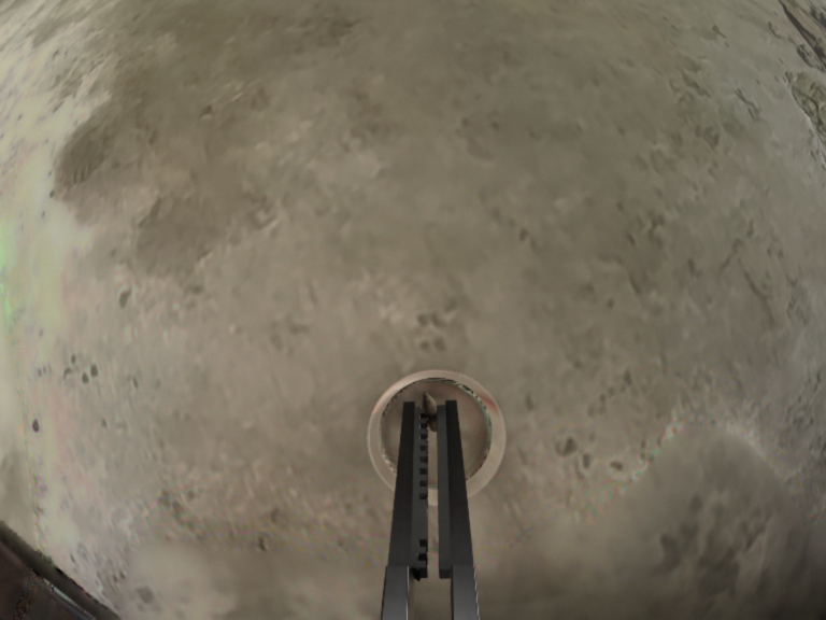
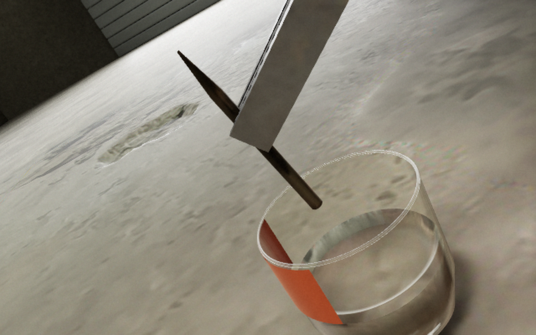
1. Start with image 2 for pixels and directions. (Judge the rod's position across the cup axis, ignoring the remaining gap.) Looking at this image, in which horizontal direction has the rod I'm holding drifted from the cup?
To the left.

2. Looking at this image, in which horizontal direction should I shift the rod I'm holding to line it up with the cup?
To the right.

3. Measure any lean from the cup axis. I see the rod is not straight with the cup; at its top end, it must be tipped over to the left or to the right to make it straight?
It must be tipped to the right.

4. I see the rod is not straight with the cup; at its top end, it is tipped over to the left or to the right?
It is tipped to the left.
